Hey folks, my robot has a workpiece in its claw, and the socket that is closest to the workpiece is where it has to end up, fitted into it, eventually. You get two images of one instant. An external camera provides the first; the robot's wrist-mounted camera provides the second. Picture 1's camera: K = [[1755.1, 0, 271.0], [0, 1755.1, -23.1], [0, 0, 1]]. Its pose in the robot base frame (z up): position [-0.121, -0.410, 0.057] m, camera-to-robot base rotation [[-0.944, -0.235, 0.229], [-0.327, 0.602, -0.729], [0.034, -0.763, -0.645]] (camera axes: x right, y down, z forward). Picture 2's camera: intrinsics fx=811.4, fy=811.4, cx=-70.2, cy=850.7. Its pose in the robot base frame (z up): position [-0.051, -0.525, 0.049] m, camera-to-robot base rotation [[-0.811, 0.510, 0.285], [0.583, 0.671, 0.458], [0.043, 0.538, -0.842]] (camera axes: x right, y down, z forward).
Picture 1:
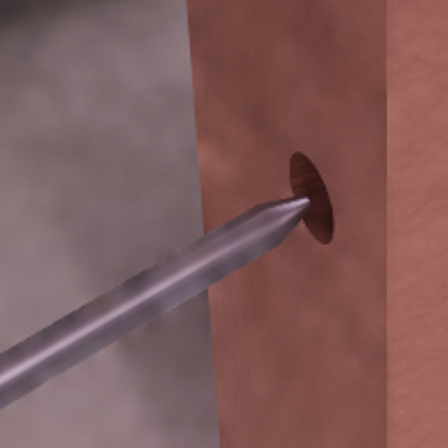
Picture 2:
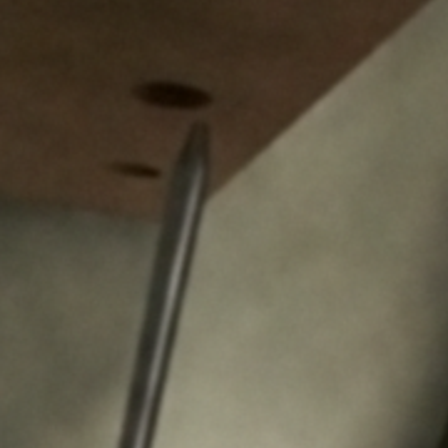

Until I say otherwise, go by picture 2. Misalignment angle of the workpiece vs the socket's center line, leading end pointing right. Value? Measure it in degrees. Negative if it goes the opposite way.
-3
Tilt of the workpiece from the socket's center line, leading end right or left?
Left
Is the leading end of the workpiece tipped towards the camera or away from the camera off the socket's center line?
Towards
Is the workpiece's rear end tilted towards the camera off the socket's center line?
No
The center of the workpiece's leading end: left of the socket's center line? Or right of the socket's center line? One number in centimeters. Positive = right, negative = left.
0.39
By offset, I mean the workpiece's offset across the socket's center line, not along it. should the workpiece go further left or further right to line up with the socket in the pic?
further left
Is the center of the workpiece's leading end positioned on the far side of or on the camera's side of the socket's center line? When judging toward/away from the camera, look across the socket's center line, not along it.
Camera's side
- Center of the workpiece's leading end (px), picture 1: (307, 201)
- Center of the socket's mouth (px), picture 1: (311, 198)
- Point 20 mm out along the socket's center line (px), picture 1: (125, 266)
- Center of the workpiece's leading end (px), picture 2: (201, 121)
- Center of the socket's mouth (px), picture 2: (171, 96)
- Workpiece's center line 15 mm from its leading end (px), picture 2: (167, 285)
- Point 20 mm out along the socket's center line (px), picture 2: (124, 309)
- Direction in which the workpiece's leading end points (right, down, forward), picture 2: [0.05, -0.73, -0.68]
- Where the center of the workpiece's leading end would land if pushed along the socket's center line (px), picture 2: (207, 93)
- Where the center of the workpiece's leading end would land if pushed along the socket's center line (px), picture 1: (328, 193)
